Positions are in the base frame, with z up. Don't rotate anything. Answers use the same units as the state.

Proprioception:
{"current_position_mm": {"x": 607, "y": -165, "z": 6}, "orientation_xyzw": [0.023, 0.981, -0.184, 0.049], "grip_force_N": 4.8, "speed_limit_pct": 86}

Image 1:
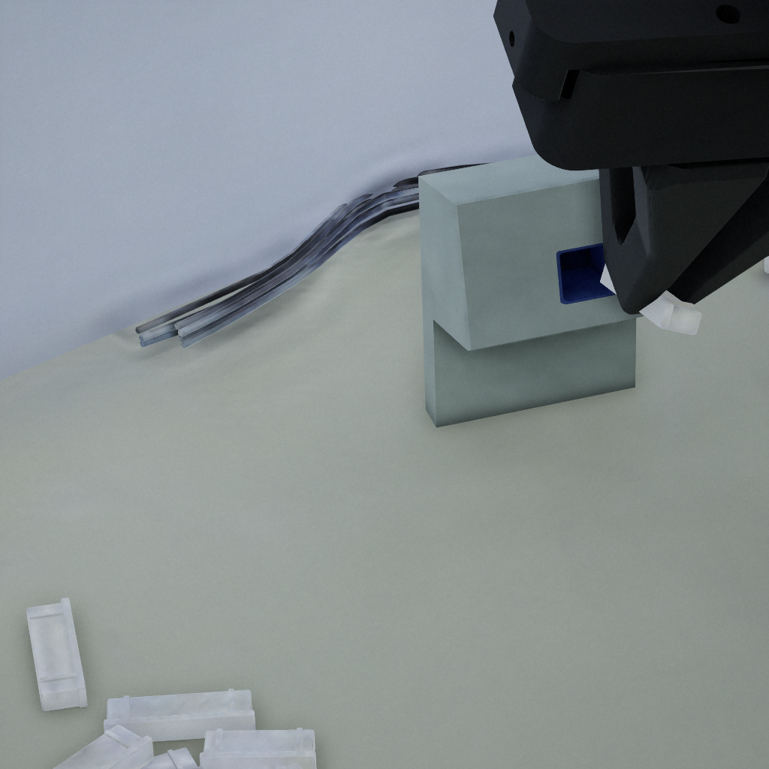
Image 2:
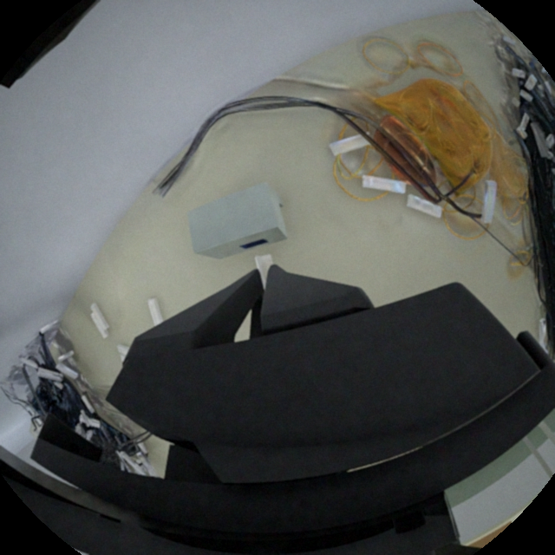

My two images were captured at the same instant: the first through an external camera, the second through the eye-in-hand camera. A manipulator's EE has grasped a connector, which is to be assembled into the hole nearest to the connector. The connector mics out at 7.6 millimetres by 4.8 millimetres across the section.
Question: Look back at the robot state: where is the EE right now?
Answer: {"x": 607, "y": -165, "z": 6}
